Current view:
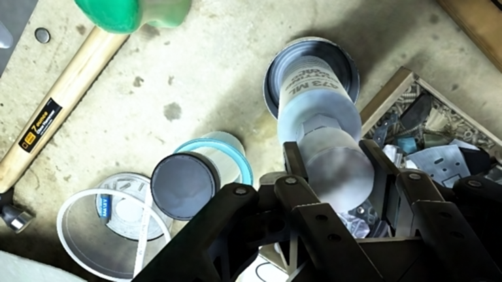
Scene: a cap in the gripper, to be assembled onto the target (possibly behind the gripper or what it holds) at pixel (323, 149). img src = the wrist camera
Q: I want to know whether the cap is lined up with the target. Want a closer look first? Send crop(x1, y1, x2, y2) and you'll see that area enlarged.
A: crop(270, 90, 380, 200)
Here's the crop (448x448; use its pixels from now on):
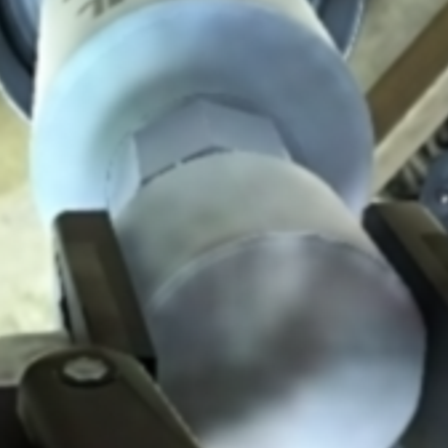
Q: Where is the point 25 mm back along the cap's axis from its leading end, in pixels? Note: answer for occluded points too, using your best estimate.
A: [275, 374]
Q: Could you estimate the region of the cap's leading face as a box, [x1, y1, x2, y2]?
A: [94, 150, 360, 393]
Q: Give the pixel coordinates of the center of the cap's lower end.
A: [227, 276]
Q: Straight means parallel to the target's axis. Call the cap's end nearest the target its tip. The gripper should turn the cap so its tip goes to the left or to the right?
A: So the tip goes to the right.
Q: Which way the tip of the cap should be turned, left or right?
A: It should be turned to the right.
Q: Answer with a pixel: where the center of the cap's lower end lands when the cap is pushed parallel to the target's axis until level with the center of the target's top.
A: [216, 228]
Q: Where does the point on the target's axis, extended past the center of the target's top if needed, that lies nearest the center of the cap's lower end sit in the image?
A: [230, 291]
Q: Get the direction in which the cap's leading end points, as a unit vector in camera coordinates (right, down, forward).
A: [0.00, -0.37, 0.93]
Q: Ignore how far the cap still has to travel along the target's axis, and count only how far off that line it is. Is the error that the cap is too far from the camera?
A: No
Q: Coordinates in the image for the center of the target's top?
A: [218, 242]
